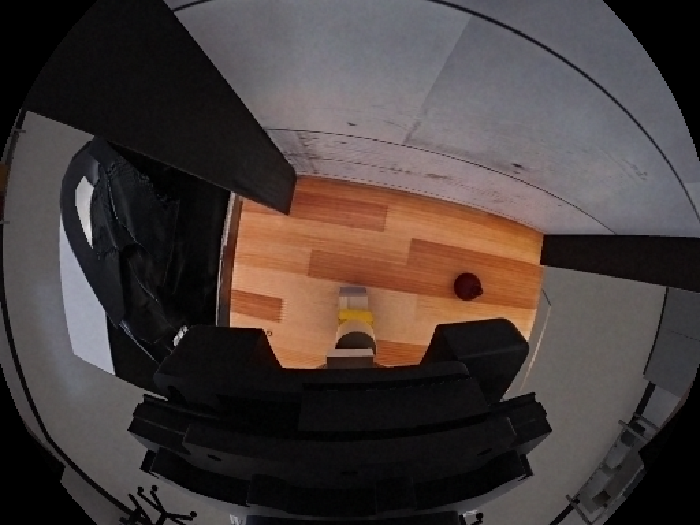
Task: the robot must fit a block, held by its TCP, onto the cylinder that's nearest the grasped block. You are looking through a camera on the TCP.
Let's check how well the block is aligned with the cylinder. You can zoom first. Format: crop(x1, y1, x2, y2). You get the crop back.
crop(280, 280, 420, 420)
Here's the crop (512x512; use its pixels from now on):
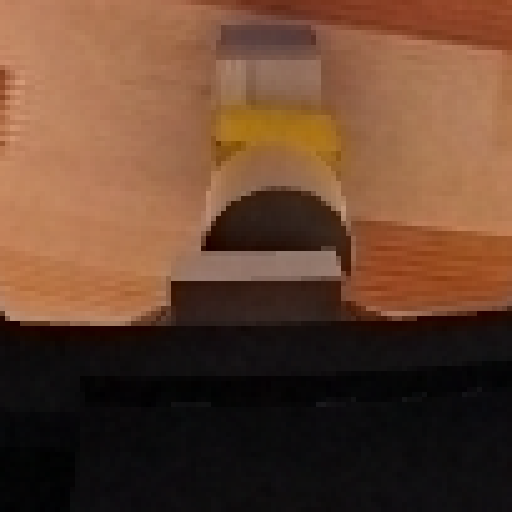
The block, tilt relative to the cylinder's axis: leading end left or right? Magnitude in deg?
1° left
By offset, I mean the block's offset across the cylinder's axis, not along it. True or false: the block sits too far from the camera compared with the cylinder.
True
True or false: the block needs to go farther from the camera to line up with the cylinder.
False
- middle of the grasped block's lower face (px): [255, 323]
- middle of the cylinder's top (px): [278, 257]
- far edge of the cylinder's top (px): [280, 324]
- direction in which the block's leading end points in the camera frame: [-0.02, 0.00, 1.00]
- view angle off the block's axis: 24°
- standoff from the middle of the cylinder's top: 13.5 mm
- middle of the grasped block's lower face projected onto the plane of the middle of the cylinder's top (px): [255, 290]
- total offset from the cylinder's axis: 8.7 mm
